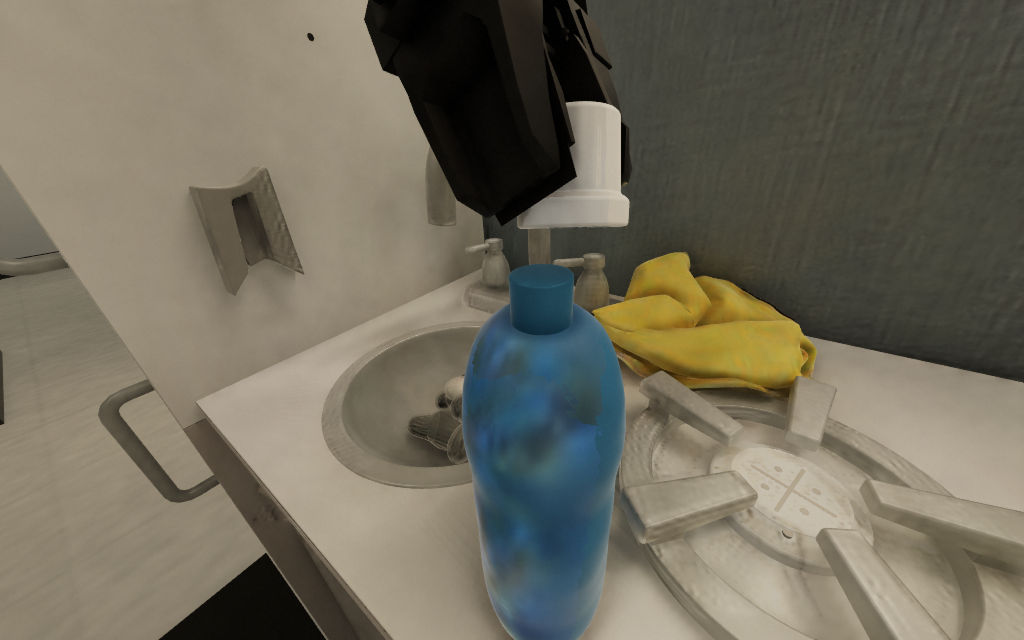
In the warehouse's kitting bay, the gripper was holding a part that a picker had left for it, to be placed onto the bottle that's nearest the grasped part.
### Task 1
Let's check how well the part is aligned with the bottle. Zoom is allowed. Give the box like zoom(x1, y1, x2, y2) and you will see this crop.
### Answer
zoom(420, 50, 690, 320)
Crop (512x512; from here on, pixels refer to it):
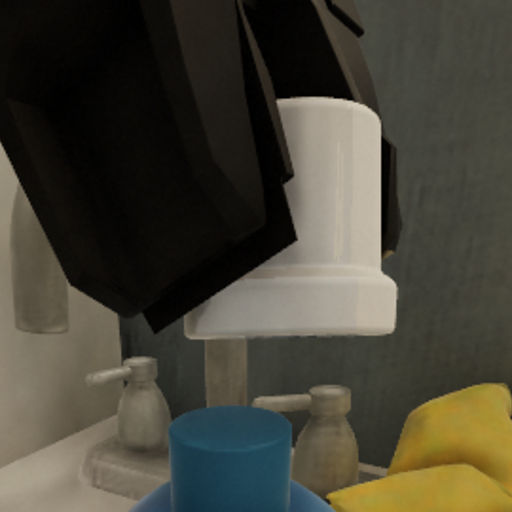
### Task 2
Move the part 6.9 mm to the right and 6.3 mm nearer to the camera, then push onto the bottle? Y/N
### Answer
No. That move goes the wrong way. Swing the part's rear end 14° nearer to the camera, pivoting on its lower end. Shift the part 6.9 mm to the left and 6.3 mm nearer to the camera. Then slide it straight on.
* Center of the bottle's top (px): [229, 424]
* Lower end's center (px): [286, 336]
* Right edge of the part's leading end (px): [392, 334]
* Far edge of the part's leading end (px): [283, 337]
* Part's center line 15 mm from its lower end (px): [289, 206]
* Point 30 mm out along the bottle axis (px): [228, 148]
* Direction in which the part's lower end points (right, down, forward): [0.02, 0.97, 0.25]
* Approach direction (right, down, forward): [0.04, 0.88, 0.48]
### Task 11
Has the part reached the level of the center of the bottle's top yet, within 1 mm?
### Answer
No
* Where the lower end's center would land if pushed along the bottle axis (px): [284, 407]
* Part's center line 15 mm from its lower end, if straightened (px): [291, 204]
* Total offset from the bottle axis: 9.3 mm
